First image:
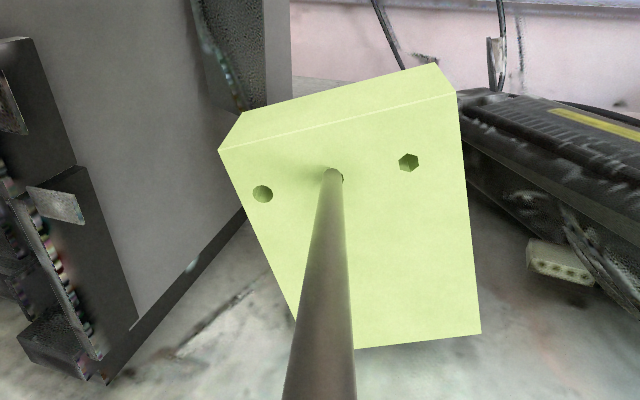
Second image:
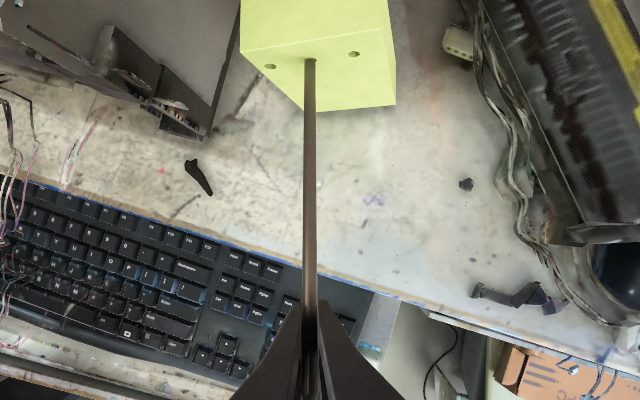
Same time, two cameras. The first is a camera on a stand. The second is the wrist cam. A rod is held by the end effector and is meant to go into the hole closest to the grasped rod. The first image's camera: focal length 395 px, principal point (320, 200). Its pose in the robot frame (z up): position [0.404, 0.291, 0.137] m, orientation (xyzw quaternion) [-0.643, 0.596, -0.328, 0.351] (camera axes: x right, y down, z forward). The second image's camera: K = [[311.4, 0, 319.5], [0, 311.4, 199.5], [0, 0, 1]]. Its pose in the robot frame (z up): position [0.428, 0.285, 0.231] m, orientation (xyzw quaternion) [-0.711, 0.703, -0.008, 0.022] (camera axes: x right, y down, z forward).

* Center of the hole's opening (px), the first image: (332, 179)
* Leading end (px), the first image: (332, 177)
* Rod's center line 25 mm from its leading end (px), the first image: (330, 199)
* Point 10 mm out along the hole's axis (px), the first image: (331, 197)
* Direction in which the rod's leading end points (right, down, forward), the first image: [0.04, -0.25, 0.97]
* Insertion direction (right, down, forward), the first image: [0.07, -0.54, 0.84]
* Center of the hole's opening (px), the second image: (310, 60)
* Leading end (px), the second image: (309, 63)
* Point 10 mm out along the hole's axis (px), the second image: (310, 80)
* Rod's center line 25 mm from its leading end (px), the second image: (309, 105)
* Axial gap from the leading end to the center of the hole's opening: 2.1 mm
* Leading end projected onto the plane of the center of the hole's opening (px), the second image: (309, 58)
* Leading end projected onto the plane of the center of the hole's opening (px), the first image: (332, 174)
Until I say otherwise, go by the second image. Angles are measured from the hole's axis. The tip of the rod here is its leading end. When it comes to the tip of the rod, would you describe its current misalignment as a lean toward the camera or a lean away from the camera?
Away
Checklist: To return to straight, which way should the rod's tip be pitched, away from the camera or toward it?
The tip should be pitched 18.2° toward the camera.
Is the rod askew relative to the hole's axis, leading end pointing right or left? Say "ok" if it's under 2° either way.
ok
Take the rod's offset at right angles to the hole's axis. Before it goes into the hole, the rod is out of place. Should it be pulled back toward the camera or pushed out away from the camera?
Pushed out
